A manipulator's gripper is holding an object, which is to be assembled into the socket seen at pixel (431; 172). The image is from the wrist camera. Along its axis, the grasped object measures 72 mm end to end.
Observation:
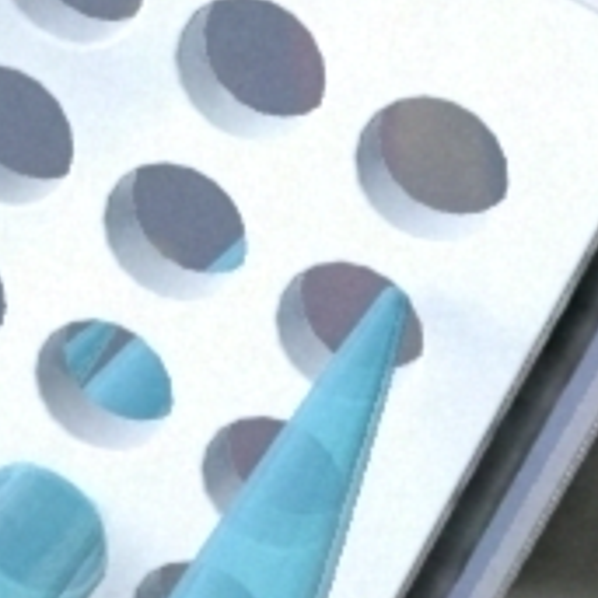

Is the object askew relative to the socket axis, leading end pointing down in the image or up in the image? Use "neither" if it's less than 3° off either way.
neither
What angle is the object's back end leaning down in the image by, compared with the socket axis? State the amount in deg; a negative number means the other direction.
-1
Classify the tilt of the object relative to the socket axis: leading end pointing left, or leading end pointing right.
left
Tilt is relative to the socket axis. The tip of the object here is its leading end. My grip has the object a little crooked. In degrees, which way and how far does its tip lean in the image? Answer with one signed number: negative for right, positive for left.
5°
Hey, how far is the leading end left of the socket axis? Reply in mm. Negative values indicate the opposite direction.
1.2
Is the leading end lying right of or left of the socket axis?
left
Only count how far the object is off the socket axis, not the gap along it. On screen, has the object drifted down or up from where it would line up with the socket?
Down
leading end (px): (395, 300)
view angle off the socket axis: 28°
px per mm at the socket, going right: 19.3
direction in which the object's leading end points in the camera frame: [0.18, -0.30, 0.94]
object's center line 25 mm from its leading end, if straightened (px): (215, 565)
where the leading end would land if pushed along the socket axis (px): (409, 279)
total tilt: 6°
